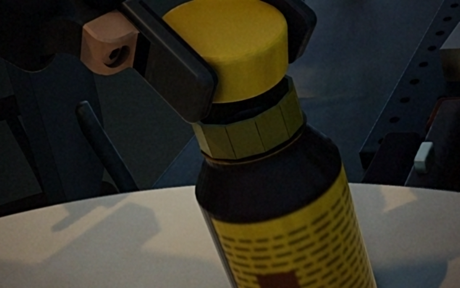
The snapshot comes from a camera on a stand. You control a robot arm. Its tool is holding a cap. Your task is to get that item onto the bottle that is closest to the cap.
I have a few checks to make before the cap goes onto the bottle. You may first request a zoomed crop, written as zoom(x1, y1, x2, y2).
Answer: zoom(110, 0, 360, 250)
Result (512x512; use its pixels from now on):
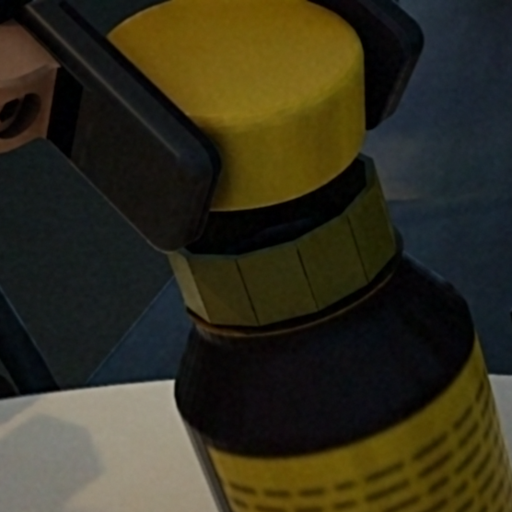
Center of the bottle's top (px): (267, 198)
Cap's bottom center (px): (233, 140)
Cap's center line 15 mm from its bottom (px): (225, 57)
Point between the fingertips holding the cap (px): (308, 152)
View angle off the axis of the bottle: 65°
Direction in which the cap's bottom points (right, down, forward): [0.07, 0.78, 0.62]
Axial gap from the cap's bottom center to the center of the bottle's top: 10.3 mm
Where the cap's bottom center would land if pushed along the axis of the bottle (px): (252, 196)
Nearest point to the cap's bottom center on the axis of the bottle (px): (248, 142)
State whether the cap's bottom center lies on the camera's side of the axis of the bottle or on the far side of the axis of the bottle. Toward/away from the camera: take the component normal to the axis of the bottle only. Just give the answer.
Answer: Far side
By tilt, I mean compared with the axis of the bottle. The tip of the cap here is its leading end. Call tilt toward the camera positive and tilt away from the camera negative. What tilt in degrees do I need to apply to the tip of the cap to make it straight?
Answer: +11°
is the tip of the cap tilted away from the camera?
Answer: yes
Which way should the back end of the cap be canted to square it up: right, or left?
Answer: It should be canted left.
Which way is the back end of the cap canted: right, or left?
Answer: It's canted right.
